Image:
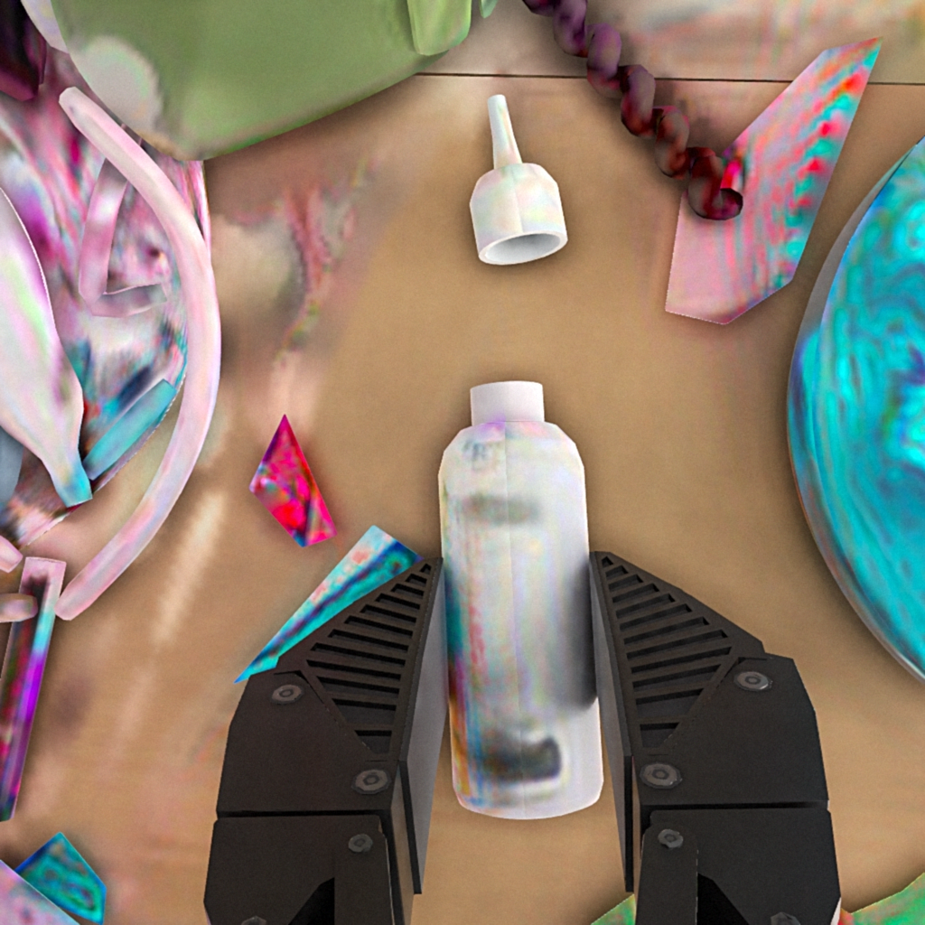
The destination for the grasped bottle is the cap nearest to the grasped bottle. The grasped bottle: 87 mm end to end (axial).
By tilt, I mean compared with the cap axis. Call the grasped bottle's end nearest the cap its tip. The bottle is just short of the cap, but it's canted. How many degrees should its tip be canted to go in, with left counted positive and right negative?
+7°
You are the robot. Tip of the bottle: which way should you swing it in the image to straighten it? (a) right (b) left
b
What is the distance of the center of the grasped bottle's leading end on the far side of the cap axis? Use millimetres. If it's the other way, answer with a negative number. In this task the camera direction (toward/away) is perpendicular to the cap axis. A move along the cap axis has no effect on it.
-2.1
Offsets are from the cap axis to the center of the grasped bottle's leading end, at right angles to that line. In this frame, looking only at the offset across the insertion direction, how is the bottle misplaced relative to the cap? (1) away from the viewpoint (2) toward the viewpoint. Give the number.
2
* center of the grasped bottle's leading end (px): (506, 388)
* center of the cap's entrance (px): (523, 248)
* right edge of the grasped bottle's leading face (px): (541, 385)
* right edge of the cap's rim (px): (560, 240)
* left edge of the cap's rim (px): (485, 255)
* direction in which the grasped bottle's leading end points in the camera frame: [-0.05, -0.99, 0.10]
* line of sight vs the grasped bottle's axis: 80°
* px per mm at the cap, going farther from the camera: 1.5
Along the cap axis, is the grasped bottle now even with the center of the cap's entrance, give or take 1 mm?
no
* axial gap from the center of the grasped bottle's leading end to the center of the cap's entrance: 30.5 mm
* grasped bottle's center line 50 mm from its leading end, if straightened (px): (546, 619)
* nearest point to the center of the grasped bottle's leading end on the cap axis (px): (547, 382)
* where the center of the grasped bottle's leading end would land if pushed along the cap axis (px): (482, 253)
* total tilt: 7°
